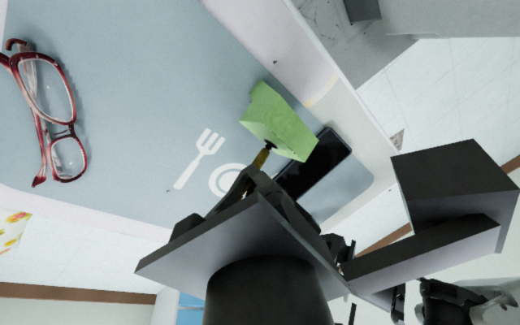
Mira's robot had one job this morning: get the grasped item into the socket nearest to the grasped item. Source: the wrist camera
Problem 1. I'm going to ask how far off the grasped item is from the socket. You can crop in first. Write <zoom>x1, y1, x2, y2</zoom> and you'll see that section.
<zoom>220, 100, 320, 200</zoom>
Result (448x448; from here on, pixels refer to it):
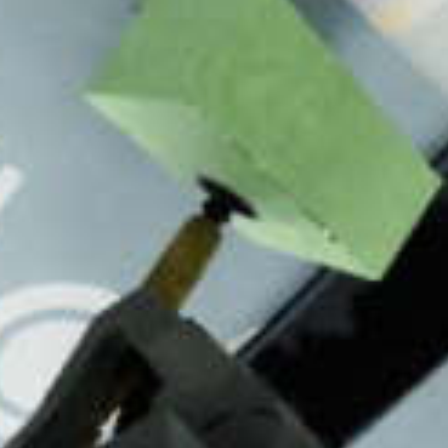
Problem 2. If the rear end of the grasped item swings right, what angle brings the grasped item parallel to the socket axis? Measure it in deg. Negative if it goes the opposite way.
-1
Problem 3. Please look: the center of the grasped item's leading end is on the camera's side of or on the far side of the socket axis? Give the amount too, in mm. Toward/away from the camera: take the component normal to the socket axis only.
Can't tell exactly from this view: somewhere between 4 mm to the far side and 21 mm to the far side. I'd look again from closer, or from another side.
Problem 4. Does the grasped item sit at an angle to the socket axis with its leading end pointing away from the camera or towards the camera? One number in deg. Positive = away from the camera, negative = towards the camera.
+21
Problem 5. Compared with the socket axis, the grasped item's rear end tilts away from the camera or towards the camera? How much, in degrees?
Towards, 21°
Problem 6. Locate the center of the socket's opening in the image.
(226, 197)
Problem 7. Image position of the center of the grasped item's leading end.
(218, 208)
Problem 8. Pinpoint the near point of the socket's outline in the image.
(231, 191)
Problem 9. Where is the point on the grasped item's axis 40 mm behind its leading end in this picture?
(135, 335)
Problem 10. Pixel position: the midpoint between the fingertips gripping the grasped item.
(145, 320)
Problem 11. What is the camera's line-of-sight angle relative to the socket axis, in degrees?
77°
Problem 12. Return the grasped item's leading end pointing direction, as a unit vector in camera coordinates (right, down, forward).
[0.49, -0.75, 0.45]
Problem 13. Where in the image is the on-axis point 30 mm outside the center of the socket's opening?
(155, 303)
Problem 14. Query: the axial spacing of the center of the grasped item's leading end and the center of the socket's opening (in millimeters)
1 mm
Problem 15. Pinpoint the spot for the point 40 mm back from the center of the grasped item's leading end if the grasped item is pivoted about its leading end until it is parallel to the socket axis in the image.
(128, 343)
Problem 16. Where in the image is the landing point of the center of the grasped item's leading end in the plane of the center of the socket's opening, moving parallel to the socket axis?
(221, 204)
